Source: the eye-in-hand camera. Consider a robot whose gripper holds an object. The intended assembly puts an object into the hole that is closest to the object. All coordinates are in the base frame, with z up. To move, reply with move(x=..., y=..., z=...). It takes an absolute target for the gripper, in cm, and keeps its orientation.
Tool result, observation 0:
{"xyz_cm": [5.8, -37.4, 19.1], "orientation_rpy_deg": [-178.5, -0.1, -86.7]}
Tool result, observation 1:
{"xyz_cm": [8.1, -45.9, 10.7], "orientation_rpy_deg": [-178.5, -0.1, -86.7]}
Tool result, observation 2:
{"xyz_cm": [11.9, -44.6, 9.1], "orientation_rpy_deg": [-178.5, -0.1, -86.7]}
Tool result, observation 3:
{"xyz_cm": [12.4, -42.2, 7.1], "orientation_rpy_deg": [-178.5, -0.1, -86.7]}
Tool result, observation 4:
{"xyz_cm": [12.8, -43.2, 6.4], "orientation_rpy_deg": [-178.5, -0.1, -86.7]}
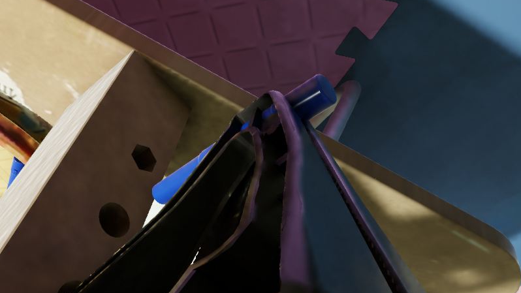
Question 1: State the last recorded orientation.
[-178.5, -0.1, -86.7]

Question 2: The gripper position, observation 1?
[8.1, -45.9, 10.7]

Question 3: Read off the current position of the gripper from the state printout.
[12.8, -43.2, 6.4]
